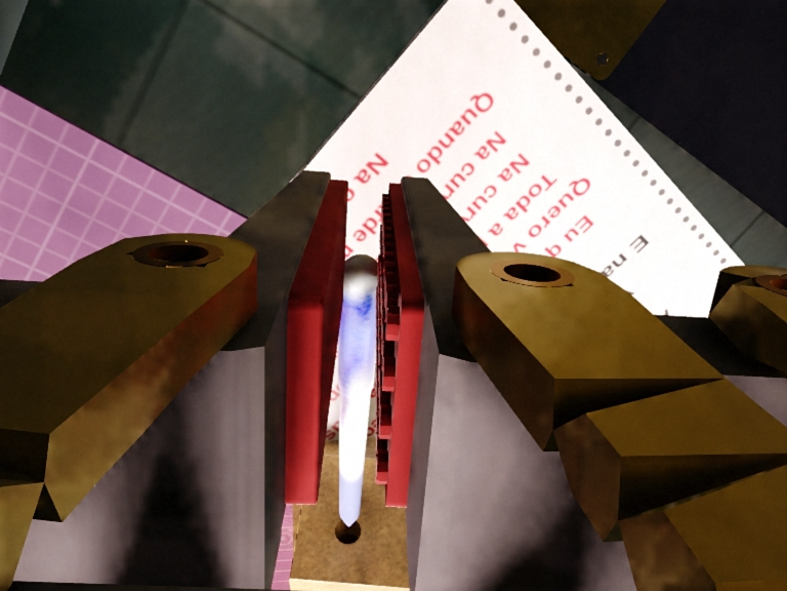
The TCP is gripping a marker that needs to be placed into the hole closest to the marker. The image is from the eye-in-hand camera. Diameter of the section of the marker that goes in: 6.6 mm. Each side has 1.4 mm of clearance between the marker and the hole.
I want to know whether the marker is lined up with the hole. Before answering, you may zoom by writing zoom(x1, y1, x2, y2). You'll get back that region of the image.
zoom(300, 460, 410, 570)
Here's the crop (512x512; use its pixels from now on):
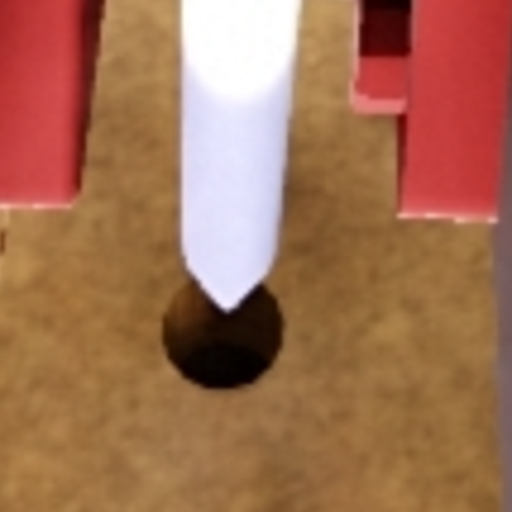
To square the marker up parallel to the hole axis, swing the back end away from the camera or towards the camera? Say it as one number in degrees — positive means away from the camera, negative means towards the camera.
+7.7
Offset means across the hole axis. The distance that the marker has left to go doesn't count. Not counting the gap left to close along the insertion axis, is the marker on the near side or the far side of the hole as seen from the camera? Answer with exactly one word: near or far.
far
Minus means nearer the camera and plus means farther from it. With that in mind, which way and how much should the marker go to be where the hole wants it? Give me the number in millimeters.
-1.3 mm
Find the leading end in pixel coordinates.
(227, 298)
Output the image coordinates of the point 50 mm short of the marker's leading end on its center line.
(238, 74)
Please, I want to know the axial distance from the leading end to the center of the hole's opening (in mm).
2.7 mm
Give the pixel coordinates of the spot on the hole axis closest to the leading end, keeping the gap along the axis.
(223, 315)
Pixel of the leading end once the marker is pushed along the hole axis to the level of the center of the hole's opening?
(227, 312)
